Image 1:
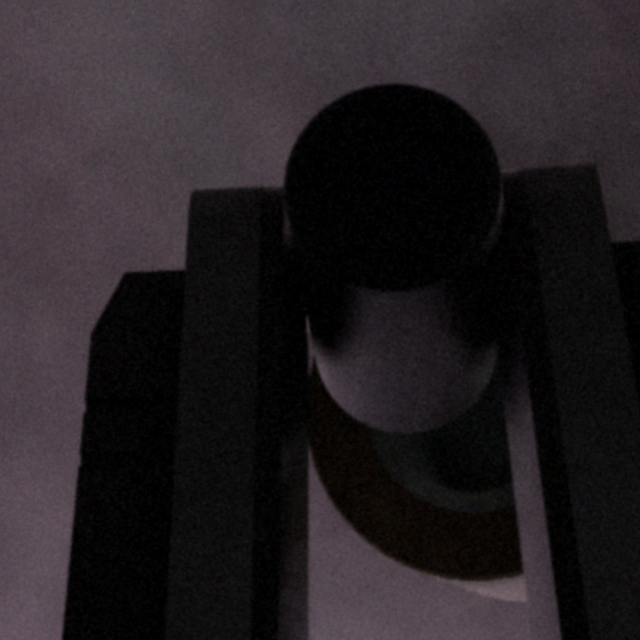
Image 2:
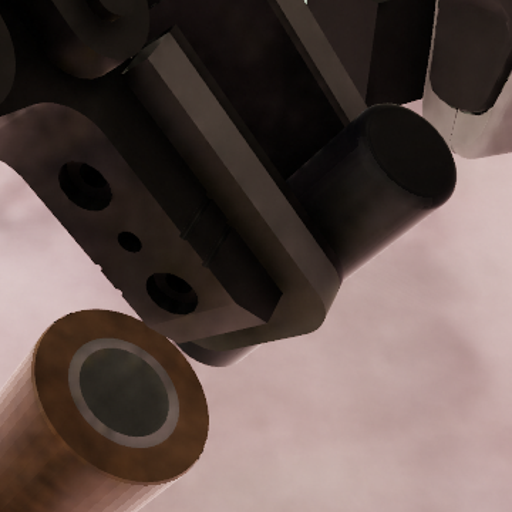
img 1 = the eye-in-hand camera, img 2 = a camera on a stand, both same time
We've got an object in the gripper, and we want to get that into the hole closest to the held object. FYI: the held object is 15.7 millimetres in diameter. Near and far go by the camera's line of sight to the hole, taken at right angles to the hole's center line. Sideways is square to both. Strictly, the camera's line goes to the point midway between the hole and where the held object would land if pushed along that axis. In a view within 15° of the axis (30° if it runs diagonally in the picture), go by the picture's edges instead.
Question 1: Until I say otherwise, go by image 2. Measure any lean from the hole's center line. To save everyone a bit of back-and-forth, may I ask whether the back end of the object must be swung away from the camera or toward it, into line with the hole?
Away

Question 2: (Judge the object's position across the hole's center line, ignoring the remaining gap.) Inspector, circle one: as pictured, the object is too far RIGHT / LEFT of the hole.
Right

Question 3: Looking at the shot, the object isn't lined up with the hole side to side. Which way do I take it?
Left

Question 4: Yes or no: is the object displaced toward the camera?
No

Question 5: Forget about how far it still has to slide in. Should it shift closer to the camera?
Yes
